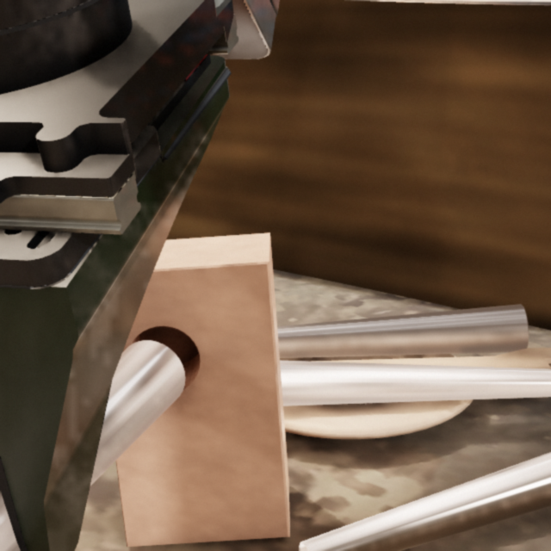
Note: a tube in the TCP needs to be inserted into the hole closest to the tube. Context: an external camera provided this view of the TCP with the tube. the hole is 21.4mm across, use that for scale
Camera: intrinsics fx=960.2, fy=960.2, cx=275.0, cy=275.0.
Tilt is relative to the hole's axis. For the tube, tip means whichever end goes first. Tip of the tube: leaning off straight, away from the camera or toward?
Toward
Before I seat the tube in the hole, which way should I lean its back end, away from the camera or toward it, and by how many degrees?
Toward the camera, by 7.1 degrees.
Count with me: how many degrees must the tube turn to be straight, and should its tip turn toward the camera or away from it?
7.1 degrees, away from the camera.
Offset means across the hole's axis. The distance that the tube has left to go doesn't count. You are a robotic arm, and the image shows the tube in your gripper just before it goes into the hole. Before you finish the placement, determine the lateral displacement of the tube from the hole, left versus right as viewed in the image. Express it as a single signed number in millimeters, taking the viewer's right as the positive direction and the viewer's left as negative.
-2.0 mm
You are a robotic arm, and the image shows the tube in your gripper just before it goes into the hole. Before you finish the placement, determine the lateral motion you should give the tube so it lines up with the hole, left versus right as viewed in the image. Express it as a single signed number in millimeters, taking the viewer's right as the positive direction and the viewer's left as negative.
+2.0 mm
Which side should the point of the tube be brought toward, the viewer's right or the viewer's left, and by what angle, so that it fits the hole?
The viewer's left, 14.0°
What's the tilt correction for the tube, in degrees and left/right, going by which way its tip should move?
14.0° left
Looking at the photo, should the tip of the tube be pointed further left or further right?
It should be pointed further left.
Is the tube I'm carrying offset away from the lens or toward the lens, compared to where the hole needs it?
It's offset away from the lens.
